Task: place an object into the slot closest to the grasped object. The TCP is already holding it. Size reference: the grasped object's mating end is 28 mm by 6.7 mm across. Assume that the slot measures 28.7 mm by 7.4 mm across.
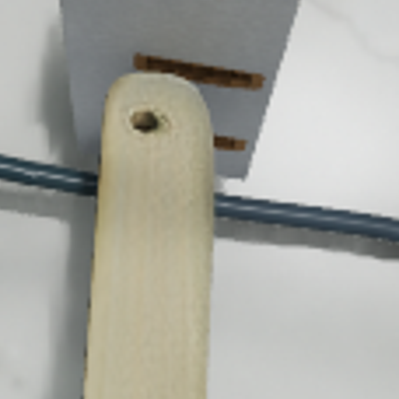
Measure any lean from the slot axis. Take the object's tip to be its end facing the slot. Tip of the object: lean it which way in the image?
Right
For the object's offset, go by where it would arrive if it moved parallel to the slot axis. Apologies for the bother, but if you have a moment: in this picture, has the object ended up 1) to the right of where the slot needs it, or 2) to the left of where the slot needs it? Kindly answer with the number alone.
2
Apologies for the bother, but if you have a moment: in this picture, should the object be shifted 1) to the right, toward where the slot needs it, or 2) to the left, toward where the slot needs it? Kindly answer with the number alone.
1
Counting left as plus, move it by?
-10.7 mm
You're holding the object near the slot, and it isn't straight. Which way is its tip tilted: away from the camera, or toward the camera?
away
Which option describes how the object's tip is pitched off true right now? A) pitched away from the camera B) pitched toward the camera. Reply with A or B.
A
